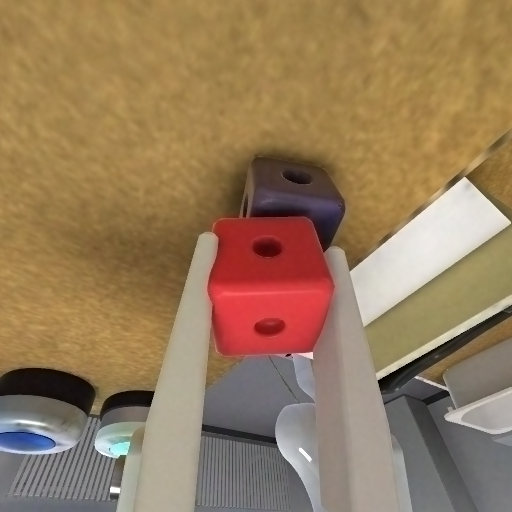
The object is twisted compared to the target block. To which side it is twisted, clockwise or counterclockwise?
Counterclockwise
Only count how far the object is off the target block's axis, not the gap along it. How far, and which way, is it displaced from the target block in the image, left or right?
12.0 mm left
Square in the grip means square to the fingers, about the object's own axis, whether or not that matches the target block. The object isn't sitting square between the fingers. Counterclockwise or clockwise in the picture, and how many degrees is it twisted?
Counterclockwise, 9°
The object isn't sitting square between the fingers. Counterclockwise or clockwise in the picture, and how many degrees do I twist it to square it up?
Clockwise, 9°
